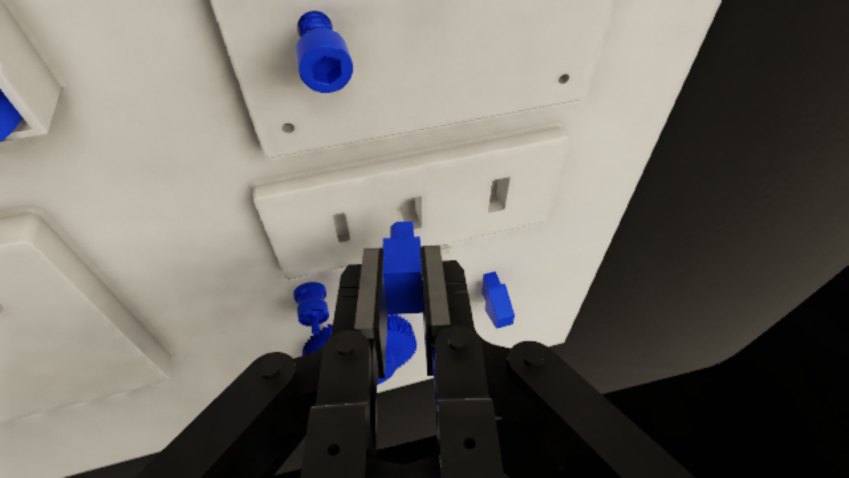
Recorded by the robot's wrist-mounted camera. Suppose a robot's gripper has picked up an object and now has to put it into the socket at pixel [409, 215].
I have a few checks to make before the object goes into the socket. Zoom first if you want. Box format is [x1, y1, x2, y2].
[330, 130, 530, 330]
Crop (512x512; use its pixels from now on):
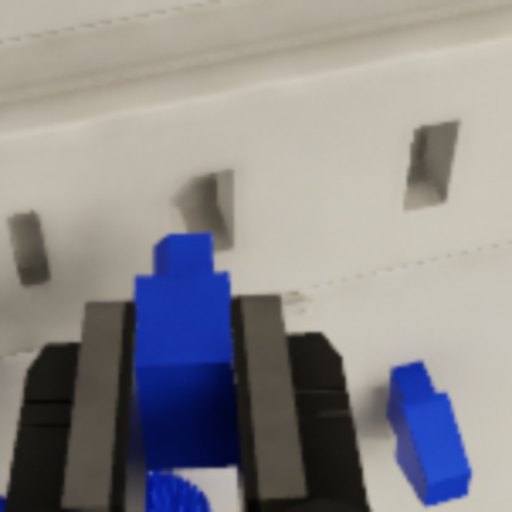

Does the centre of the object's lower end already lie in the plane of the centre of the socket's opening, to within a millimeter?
no
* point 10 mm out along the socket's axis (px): x=218, y=266

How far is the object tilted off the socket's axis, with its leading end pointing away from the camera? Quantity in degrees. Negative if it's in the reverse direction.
8.9

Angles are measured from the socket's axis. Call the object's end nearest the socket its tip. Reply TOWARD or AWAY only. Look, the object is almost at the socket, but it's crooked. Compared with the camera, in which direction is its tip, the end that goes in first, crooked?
AWAY
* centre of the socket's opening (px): x=202, y=217
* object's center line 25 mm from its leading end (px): x=187, y=416
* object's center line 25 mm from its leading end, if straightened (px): x=232, y=423
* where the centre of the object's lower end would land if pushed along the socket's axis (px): x=157, y=190

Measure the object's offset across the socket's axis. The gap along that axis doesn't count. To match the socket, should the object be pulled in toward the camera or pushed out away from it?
Pushed out

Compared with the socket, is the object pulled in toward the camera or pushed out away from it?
Pulled in
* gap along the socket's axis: 17 mm

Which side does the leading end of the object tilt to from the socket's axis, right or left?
right
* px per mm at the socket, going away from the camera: 4.2
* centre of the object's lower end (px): x=185, y=276
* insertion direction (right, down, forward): [-0.27, -0.75, 0.60]
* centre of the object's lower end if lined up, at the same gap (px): x=231, y=302
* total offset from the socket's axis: 10 mm
